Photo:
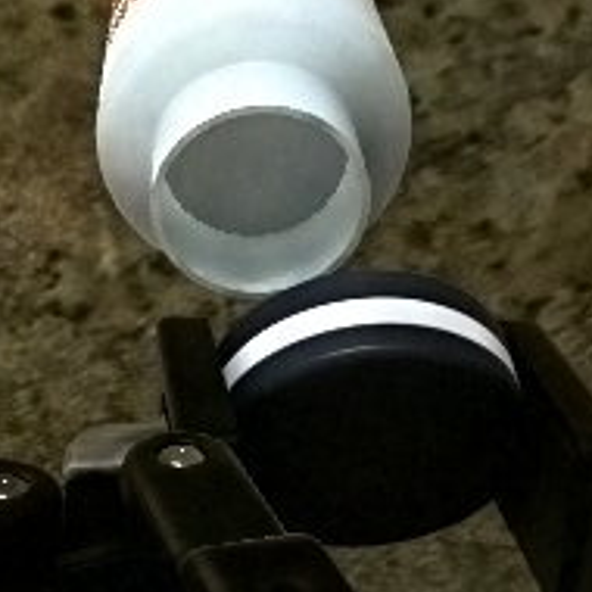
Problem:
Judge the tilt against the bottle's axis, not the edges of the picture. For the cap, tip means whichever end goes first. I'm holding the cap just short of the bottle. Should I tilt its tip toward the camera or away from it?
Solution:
Away from the camera.

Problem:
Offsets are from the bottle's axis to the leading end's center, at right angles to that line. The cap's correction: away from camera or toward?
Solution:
Toward the camera.

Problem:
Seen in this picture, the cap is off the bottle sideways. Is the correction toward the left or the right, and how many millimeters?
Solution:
Toward the left, 9.2 mm

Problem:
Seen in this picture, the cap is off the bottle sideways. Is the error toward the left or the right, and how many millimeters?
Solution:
Toward the right, 9.2 mm

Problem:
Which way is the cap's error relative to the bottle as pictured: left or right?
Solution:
Right
